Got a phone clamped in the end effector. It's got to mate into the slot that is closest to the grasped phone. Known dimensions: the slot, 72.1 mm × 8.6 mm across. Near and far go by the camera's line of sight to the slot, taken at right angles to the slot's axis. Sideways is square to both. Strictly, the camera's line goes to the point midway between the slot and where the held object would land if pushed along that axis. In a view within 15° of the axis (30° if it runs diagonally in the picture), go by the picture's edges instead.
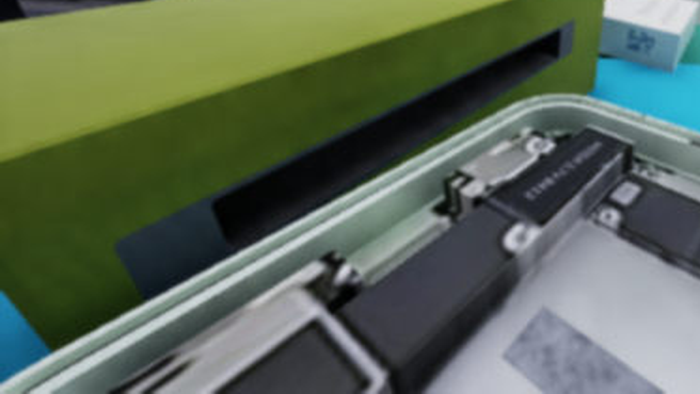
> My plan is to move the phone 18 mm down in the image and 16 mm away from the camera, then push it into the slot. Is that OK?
No. That move goes the wrong way. Swing the phone's rear end 8° away from the camera, pivoting on its leading end. Shift the phone 18 mm up in the image and 16 mm away from the camera. Then slide it straight in.
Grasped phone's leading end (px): (377, 201)
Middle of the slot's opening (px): (457, 99)
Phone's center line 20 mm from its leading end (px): (483, 278)
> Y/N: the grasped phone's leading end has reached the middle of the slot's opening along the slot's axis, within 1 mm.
No
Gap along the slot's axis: 11 mm
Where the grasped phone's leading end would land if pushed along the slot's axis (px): (325, 167)
